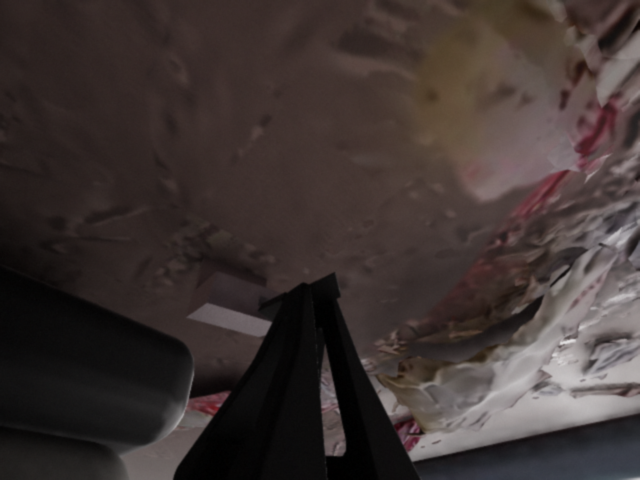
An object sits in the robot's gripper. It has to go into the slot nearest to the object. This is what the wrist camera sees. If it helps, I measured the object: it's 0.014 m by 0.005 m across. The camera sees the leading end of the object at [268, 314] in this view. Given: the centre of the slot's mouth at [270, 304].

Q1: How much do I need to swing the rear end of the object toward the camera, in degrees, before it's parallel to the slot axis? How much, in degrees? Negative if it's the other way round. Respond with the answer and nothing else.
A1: 0
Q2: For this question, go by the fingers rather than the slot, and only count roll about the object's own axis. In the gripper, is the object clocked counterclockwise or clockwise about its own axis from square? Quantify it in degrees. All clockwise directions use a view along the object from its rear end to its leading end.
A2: 15° clockwise
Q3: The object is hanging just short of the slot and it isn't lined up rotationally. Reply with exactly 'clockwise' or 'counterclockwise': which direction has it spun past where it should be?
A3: clockwise
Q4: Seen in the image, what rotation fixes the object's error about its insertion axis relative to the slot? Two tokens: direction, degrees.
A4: anticlockwise 17
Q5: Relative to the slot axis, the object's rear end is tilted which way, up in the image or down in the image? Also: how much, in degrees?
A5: 1° up
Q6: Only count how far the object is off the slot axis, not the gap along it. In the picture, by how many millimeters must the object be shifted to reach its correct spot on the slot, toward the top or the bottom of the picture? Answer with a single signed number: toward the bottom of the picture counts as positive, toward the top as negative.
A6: -5 mm
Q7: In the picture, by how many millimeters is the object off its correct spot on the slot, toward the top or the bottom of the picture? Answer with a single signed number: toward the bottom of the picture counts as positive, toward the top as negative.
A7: +5 mm
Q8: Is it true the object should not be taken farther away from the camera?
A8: No
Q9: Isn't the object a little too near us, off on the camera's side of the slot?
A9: Yes
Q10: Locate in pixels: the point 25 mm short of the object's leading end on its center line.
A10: [290, 305]
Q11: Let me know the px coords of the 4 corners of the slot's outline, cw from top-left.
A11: [260, 295], [282, 303], [280, 312], [257, 305]
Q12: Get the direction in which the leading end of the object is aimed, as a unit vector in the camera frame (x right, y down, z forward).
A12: [-0.55, 0.36, 0.76]
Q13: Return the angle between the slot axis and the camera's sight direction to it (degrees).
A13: 28
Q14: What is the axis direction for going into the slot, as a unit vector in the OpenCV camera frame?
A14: [-0.56, 0.35, 0.75]
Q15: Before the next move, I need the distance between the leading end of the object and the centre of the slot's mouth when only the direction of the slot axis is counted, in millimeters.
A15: 6
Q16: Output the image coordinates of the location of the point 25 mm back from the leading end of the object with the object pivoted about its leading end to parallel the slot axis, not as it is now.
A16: [291, 306]
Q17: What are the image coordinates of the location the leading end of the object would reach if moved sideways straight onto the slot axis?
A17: [275, 302]
